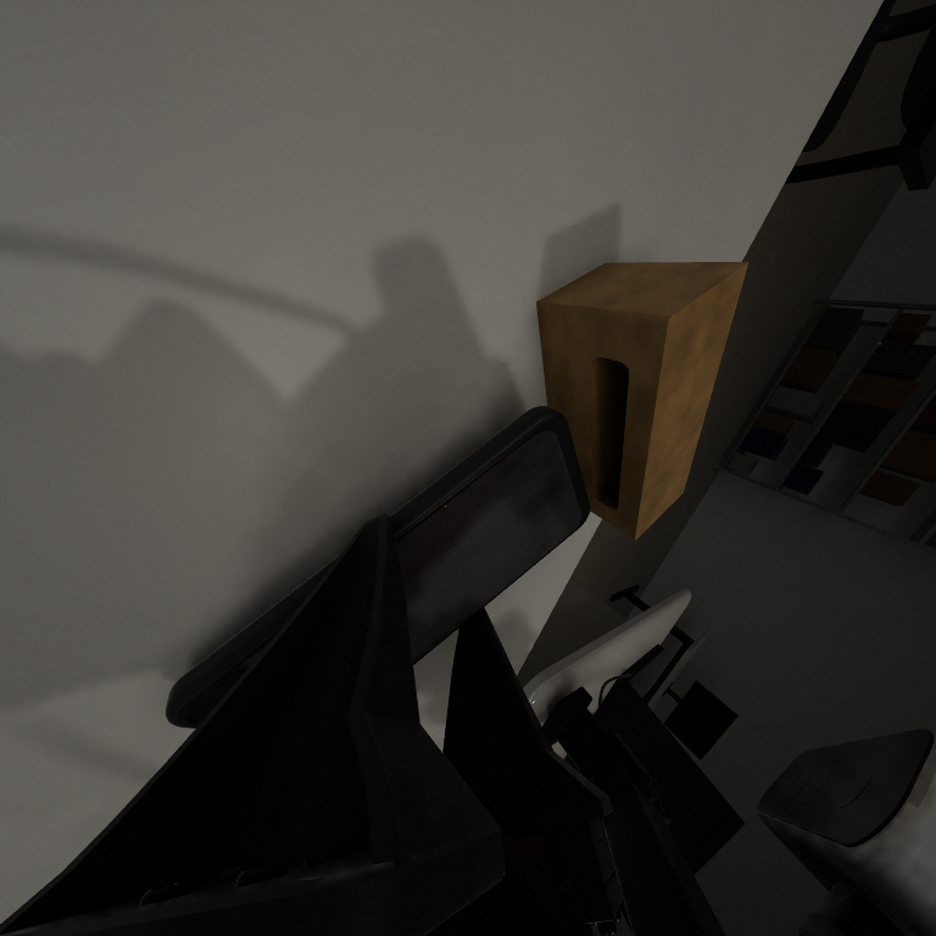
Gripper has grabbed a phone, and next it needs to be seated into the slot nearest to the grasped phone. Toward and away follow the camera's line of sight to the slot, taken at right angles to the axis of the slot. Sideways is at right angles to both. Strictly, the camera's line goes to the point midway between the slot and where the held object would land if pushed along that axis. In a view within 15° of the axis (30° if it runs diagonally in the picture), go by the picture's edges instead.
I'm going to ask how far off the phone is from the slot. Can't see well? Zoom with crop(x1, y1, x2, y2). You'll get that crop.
crop(190, 200, 670, 680)
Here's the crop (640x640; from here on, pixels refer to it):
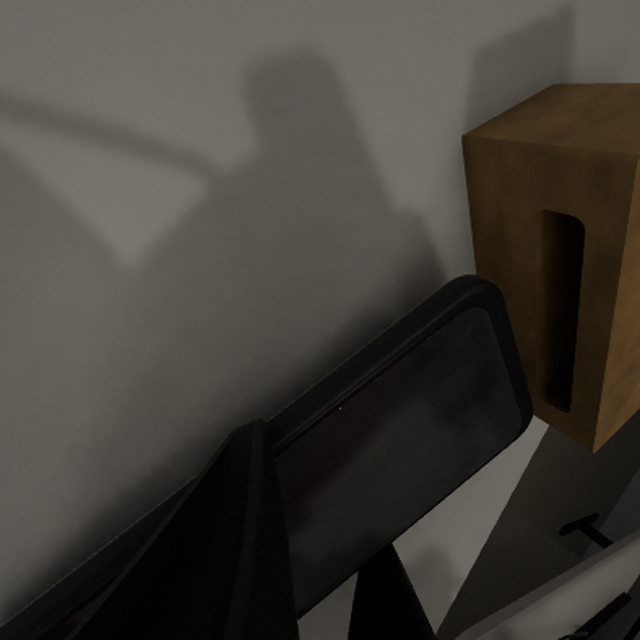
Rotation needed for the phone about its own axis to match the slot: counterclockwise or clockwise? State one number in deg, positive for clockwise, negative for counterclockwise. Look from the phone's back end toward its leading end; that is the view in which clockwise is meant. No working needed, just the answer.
1
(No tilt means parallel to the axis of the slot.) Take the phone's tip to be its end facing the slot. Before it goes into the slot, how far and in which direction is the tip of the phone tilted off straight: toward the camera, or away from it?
12° toward the camera
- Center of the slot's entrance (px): (555, 327)
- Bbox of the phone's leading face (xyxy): [481, 271, 538, 414]
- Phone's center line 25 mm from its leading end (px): (453, 400)
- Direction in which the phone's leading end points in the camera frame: [0.79, -0.61, 0.09]
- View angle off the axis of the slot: 52°
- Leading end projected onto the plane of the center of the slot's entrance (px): (549, 323)
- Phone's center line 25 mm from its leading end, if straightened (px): (457, 398)
